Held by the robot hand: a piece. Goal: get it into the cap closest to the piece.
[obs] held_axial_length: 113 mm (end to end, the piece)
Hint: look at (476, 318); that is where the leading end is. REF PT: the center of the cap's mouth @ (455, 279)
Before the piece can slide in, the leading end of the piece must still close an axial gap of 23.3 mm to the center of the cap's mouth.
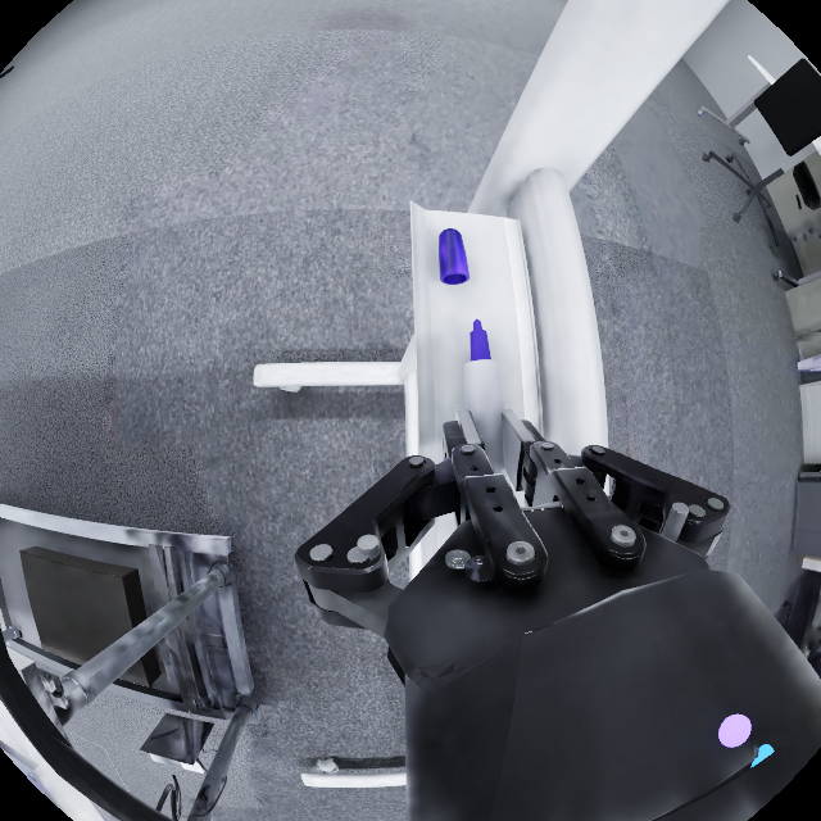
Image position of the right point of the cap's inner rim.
(466, 277)
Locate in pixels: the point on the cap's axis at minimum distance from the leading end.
(459, 321)
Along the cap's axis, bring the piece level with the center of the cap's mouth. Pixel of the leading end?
(471, 274)
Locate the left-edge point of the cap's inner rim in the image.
(443, 280)
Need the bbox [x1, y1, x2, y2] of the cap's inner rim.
[443, 273, 466, 283]
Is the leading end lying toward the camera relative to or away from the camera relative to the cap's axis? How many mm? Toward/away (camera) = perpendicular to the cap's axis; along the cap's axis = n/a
toward, 3.1 mm
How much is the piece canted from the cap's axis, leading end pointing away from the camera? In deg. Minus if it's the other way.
-1
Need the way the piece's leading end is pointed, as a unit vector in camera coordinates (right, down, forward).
[-0.06, -0.99, 0.08]
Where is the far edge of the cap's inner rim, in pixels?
(455, 283)
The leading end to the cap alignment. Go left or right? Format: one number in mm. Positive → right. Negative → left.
-8.6
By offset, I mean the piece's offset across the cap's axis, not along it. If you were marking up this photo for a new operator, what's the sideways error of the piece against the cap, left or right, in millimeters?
Right, 8.6 mm
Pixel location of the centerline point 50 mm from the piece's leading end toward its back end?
(486, 422)
